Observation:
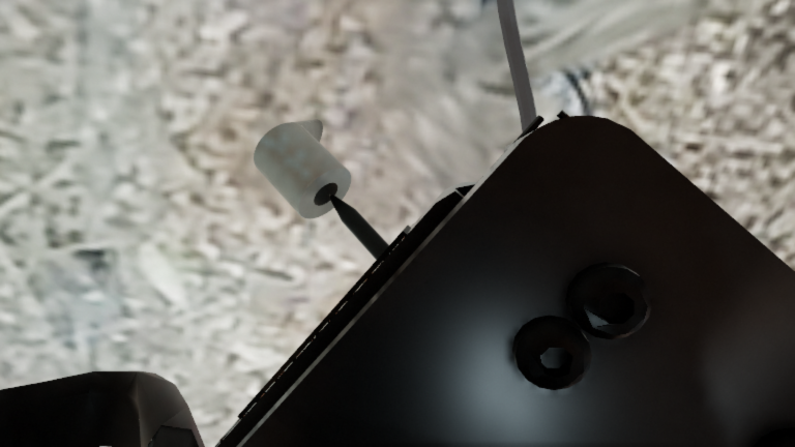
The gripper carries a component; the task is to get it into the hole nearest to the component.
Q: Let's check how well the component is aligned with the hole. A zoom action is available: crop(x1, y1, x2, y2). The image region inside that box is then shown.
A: crop(280, 160, 390, 270)
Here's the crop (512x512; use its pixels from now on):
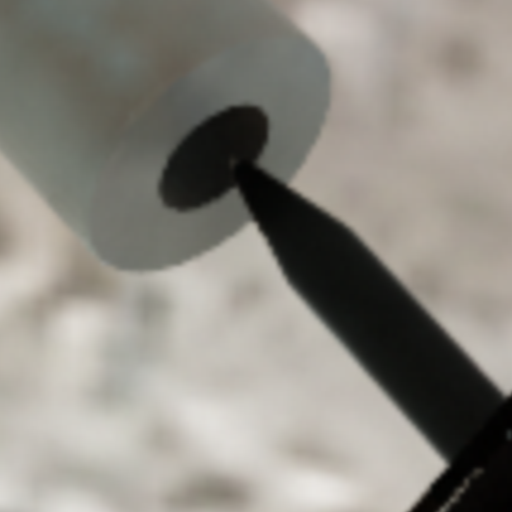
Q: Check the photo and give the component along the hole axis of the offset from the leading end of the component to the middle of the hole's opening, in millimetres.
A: 0.4
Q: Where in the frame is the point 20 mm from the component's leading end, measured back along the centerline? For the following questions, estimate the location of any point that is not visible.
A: (363, 304)
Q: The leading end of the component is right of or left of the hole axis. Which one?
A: right
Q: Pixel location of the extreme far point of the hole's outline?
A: (239, 182)
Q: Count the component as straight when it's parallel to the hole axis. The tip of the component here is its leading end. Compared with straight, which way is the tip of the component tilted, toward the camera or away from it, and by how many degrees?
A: Away from the camera, 3°
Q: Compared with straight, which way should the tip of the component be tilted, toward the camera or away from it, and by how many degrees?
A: Toward the camera, 3°
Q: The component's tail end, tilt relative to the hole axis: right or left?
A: left
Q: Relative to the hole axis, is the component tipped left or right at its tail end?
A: left
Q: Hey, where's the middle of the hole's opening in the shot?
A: (215, 158)
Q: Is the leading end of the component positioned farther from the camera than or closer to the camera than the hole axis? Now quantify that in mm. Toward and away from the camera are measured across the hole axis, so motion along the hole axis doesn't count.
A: 1.2 mm farther
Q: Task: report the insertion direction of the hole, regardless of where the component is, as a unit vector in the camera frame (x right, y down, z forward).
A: [-0.68, -0.65, 0.33]
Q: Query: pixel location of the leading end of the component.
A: (230, 157)
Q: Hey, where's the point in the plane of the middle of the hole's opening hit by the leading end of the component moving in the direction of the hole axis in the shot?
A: (228, 155)
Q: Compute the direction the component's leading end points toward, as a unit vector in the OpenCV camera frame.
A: [-0.64, -0.66, 0.39]
